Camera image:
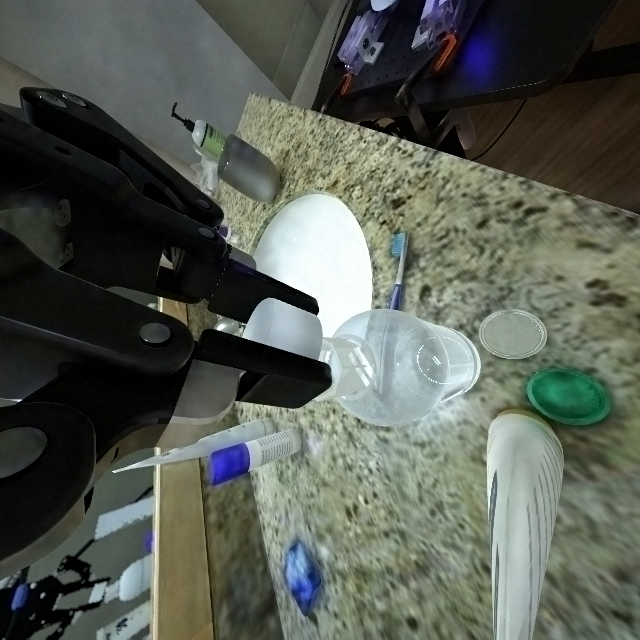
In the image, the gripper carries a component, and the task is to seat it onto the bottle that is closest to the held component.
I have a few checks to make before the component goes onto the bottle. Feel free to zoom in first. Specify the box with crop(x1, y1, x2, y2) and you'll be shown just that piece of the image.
crop(190, 270, 370, 450)
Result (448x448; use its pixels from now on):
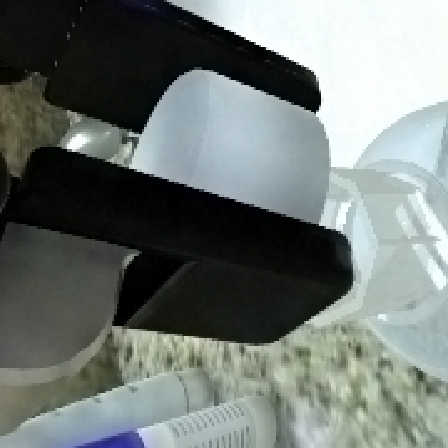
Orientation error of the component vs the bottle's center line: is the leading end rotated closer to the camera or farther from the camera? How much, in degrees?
10 deg closer
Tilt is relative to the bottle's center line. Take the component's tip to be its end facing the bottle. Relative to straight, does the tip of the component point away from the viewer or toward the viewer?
toward
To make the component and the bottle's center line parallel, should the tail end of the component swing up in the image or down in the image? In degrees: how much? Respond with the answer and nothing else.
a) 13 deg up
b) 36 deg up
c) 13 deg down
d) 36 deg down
c
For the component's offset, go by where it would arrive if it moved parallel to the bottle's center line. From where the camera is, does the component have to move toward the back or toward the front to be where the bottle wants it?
front
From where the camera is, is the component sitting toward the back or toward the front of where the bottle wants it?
back
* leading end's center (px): (273, 197)
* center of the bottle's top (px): (315, 244)
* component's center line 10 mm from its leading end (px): (214, 179)
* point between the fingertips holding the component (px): (300, 198)
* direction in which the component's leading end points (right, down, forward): [0.80, 0.33, 0.51]
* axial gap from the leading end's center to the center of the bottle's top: 4 mm
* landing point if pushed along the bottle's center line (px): (294, 198)
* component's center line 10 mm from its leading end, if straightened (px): (218, 195)
